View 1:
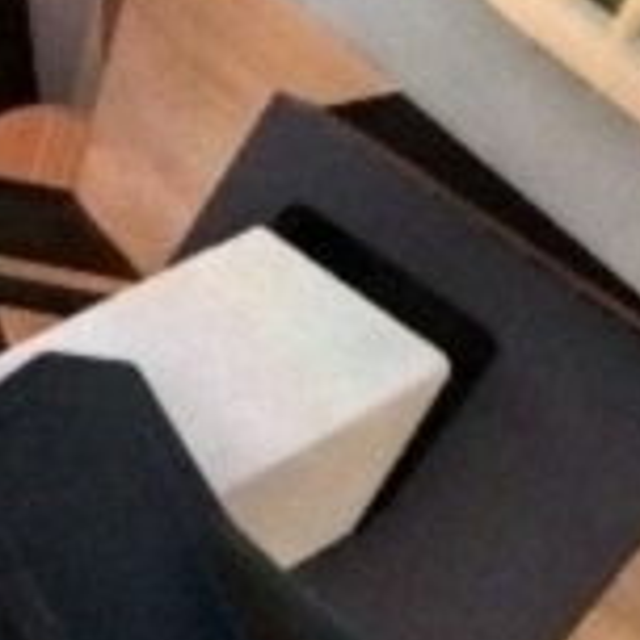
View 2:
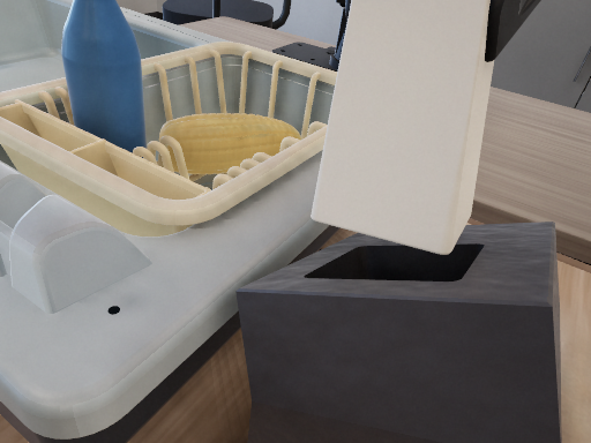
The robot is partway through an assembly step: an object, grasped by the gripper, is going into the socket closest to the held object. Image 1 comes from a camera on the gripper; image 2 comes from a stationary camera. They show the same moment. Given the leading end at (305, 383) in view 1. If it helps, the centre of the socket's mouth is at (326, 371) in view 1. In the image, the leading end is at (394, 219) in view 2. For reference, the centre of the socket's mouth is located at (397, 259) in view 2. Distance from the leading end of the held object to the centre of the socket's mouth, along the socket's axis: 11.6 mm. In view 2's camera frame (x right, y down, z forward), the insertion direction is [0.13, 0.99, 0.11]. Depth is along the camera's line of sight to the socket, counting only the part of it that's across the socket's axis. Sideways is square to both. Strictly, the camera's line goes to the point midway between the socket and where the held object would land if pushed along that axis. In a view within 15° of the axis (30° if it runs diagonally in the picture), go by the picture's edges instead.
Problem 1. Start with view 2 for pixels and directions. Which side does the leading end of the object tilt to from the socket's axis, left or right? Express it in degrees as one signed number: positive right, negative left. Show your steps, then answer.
Leading end at (394, 219)
50 mm back along its center line: (428, 20)
If it were straight, that would be at (375, 31)
The difference has a component of 51.6 px right
At about 4.22 px/mm, that's 51.6 / 4.22 = 12.2 mm
Its rear end leans asin(12.2 / 50) = 14° that way, so its leading end points left
So: -14
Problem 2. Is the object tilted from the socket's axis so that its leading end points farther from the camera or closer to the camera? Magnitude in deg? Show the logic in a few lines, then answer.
If it were straight, the object would be seen about 82° from end-on
It's seen about 69° from end-on
Its rear end leans 82 - 69 = 13° closer to the camera, so its leading end points farther from the camera
So: farther, 13°
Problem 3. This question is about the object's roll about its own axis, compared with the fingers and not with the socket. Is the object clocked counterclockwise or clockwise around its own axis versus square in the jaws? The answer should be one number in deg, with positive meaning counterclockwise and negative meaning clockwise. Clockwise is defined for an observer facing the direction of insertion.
3
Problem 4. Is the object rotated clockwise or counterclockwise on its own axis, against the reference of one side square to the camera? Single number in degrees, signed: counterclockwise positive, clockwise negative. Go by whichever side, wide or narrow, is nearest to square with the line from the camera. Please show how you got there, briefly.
Across its leading end, its midline runs from (335, 204) to (461, 236)
Square to the camera, that would run from (330, 208) to (462, 230)
So it's rolled about 14° clockwise
So: -14
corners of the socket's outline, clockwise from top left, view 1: (292, 195), (505, 340), (359, 543), (160, 397)
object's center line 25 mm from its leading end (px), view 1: (203, 440)
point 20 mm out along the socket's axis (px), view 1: (291, 391)
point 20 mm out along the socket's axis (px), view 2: (390, 188)
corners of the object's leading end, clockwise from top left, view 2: (306, 223), (357, 189), (471, 215), (447, 262)
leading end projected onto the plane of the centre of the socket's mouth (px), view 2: (398, 260)
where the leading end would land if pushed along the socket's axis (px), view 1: (324, 372)
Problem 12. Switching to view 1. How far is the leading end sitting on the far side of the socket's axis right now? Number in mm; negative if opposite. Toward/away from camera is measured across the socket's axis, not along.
0.3
